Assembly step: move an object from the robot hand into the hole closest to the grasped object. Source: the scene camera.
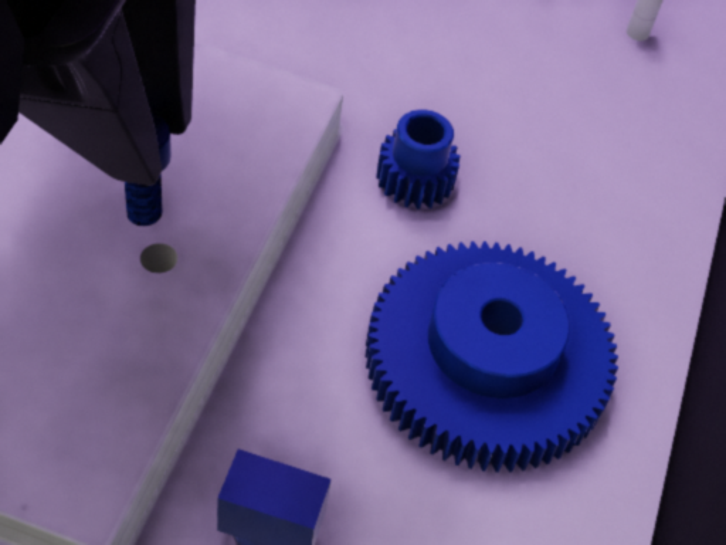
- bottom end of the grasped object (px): (144, 213)
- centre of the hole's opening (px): (158, 257)
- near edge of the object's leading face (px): (145, 227)
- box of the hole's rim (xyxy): [140, 243, 177, 272]
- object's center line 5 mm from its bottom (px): (144, 200)
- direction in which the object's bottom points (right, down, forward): [-0.11, 0.59, 0.80]
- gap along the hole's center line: 17.4 mm
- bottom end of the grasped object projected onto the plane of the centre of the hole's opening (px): (147, 258)
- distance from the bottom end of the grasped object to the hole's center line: 2.8 mm
